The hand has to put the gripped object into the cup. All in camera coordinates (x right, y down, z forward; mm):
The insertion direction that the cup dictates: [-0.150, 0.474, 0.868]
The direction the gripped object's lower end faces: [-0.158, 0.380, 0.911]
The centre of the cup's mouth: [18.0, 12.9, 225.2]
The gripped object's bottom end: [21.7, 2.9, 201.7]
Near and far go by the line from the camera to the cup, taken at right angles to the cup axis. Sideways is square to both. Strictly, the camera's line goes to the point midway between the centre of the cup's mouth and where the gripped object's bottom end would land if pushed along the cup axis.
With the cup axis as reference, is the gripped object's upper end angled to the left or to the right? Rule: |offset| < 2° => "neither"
right
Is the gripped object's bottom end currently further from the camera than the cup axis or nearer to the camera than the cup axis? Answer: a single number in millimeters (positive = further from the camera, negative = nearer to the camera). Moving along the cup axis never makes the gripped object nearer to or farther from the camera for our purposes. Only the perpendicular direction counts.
-2.2
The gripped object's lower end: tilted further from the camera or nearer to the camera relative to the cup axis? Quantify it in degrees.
further, 5°
